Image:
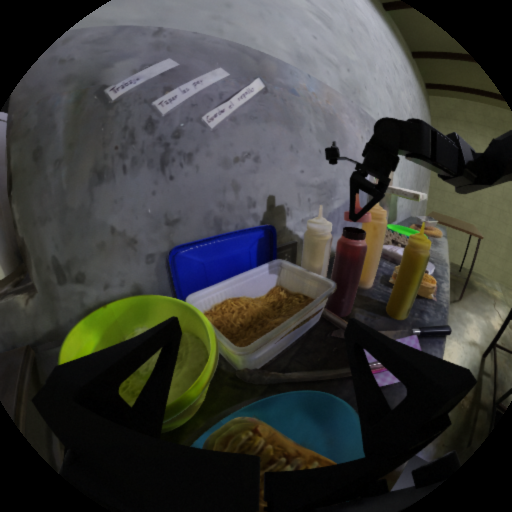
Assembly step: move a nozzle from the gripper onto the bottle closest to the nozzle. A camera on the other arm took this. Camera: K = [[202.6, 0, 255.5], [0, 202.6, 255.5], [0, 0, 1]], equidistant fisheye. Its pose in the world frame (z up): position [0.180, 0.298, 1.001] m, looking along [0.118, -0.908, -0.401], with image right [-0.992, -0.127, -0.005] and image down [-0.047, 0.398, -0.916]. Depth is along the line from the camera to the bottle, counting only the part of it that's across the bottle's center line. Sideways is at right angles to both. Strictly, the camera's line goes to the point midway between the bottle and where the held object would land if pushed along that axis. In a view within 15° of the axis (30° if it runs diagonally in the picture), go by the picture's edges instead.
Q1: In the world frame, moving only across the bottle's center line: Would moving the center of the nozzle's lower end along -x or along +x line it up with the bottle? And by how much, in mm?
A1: Unclear from this view: probably between 6.0 mm -x and 4.0 mm +x. I'd look again from closer, or from another side.
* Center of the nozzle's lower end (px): [357, 220]
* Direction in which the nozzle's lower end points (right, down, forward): [0.08, 0.95, 0.31]
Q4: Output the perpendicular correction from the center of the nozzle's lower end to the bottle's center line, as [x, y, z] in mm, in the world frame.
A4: [1.9, -5.6, 0.0]
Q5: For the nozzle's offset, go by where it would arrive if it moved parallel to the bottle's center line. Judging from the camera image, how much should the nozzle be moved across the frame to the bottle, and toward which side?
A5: 3.8 mm toward the left
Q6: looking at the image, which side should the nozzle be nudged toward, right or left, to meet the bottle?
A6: left
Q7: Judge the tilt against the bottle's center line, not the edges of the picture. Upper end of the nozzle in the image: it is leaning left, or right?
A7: left
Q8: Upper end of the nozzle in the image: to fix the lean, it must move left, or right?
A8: right
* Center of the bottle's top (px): [354, 230]
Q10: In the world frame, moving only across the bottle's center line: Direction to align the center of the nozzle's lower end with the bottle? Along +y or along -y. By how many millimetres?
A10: Can't tell exactly from this view: somewhere between 14.0 mm -y and 6.0 mm +y. A closer look or another angle would help.
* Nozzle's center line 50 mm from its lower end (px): [357, 195]
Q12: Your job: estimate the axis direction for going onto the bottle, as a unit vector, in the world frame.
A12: [0.00, 0.00, -1.00]
